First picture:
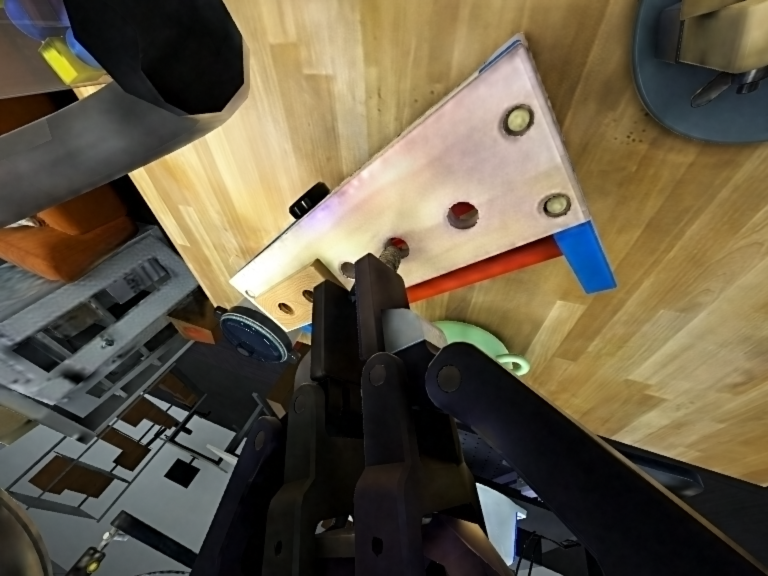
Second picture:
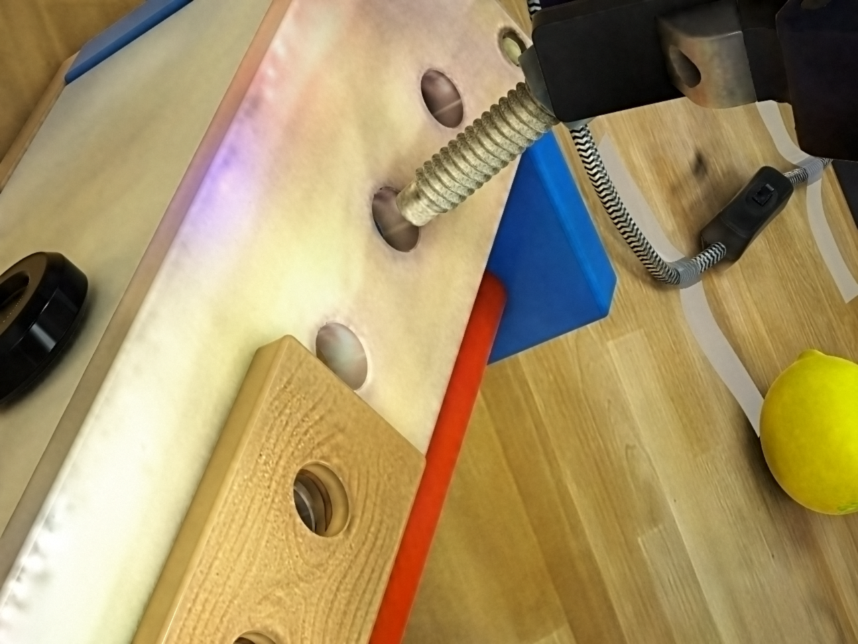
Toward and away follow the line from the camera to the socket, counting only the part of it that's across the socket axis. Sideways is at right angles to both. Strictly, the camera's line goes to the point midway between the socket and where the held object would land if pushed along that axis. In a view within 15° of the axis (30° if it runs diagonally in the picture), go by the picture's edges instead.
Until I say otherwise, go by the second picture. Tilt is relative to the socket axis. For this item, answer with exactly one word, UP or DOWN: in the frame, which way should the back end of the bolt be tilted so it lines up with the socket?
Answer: DOWN
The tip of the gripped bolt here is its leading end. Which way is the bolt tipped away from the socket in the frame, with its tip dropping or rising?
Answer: dropping
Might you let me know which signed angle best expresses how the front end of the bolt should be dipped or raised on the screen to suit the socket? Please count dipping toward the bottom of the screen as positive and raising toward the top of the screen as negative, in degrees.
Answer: -12.0°
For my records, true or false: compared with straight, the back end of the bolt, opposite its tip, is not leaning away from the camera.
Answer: False
